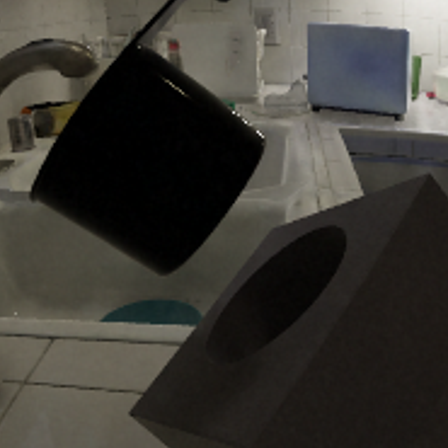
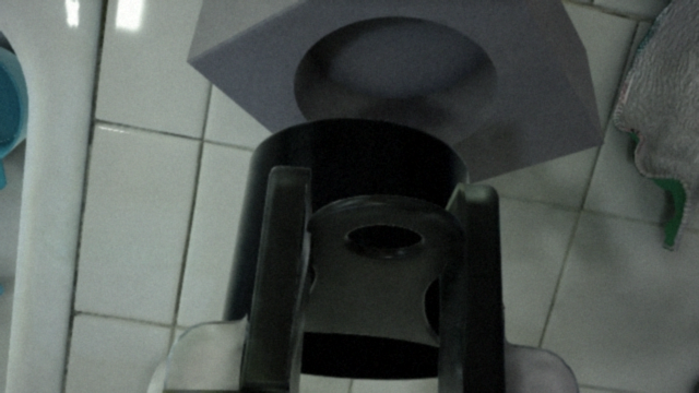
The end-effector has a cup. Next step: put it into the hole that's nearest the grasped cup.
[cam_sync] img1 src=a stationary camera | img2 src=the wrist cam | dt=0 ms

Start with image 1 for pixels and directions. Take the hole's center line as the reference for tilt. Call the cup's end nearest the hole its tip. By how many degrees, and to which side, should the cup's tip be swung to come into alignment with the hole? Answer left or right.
9 degrees, left

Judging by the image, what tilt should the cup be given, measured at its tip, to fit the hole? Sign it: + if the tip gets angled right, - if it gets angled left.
-9°

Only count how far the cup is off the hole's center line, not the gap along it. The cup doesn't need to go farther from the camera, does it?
No, it doesn't.

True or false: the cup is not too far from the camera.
False

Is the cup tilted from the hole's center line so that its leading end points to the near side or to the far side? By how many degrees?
near side, 1°
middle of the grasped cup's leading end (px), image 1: [215, 207]
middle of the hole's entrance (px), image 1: [272, 292]
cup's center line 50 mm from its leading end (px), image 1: [110, 134]
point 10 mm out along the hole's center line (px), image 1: [255, 274]
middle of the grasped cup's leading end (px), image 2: [358, 169]
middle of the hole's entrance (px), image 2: [394, 95]
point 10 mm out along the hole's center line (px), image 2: [394, 116]
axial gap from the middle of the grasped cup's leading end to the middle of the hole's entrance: 38 mm
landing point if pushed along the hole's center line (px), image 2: [364, 83]
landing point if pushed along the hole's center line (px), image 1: [280, 273]

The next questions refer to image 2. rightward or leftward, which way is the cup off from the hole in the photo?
leftward
